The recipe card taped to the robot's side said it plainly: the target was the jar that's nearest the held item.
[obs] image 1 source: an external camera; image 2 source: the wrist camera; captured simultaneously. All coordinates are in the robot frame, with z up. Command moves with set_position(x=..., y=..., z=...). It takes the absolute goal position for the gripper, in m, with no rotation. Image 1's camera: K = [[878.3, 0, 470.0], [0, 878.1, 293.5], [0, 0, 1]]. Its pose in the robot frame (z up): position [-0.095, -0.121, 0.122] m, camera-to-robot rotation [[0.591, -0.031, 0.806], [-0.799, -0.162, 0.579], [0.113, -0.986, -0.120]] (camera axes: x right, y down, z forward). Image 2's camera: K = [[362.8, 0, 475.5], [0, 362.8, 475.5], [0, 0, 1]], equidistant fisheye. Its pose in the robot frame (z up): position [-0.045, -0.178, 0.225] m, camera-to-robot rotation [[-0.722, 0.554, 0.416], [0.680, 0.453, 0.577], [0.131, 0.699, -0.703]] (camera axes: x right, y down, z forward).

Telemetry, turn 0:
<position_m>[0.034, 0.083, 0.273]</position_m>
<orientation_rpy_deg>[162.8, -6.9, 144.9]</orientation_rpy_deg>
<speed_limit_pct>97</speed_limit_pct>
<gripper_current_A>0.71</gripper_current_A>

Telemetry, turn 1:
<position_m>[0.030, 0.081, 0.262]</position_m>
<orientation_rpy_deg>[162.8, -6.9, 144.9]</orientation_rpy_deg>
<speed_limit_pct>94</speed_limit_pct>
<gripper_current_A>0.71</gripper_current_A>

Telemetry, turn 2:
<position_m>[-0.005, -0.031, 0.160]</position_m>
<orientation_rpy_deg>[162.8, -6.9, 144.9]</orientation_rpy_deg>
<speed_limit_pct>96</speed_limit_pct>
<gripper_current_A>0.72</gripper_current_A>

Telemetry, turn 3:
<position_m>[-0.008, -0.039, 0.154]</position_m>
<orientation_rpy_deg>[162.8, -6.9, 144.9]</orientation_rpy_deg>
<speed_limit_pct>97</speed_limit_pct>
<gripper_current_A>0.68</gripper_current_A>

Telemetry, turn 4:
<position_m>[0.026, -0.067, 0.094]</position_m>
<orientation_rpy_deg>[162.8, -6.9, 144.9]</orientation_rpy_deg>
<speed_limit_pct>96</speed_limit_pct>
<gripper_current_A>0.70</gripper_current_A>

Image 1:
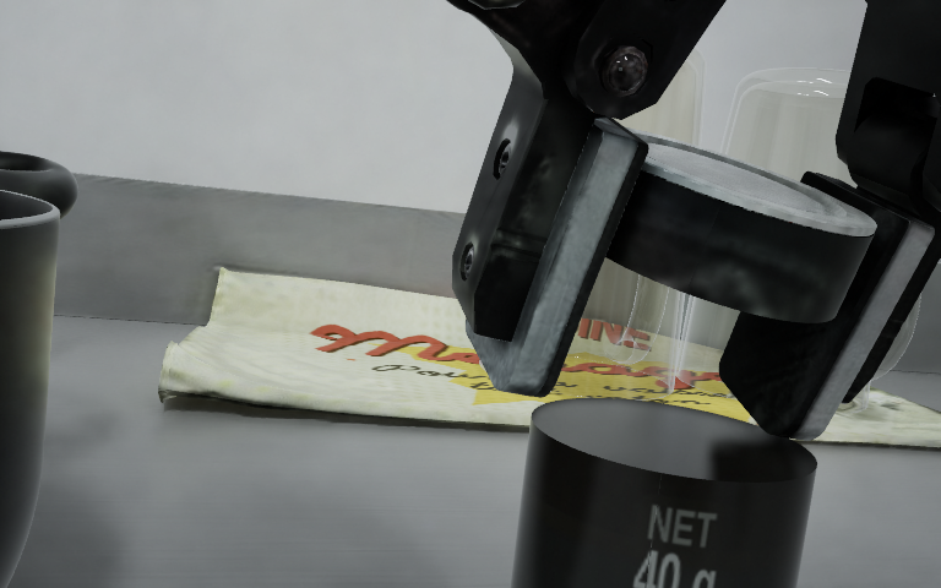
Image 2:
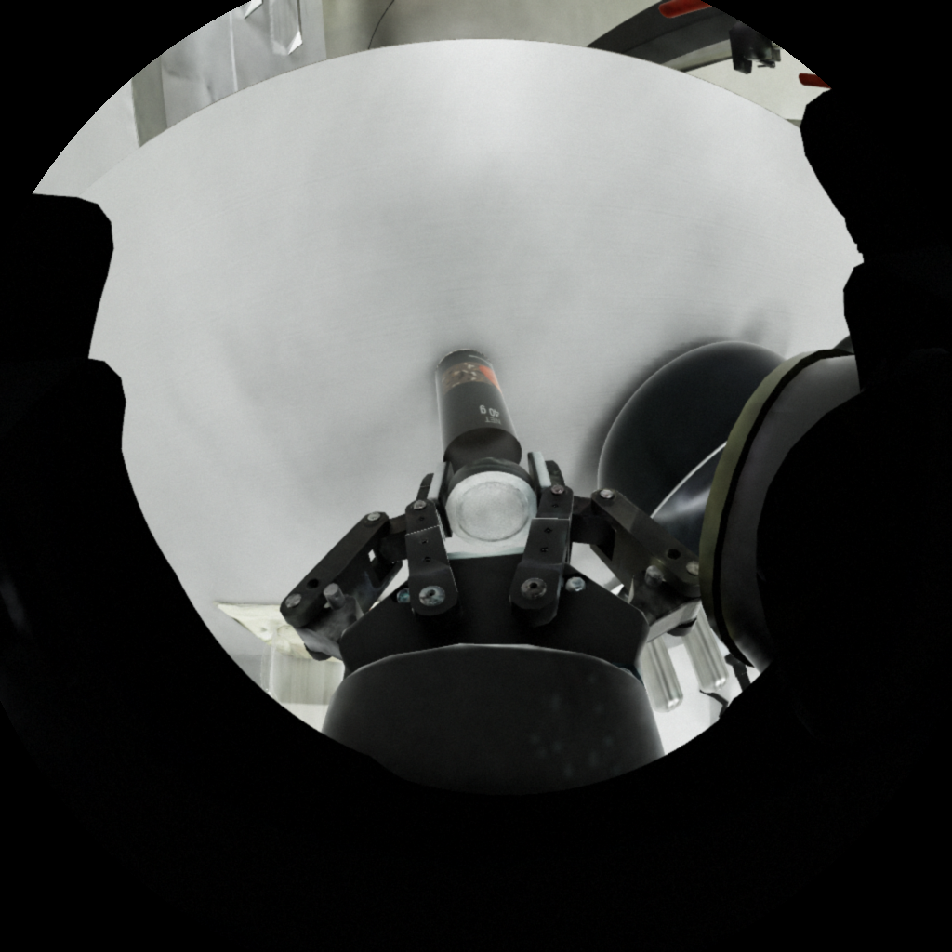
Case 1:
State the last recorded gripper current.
0.70 A
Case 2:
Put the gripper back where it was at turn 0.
set_position(x=0.034, y=0.083, z=0.273)
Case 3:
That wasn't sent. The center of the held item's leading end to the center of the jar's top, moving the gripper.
set_position(x=0.026, y=-0.067, z=0.068)
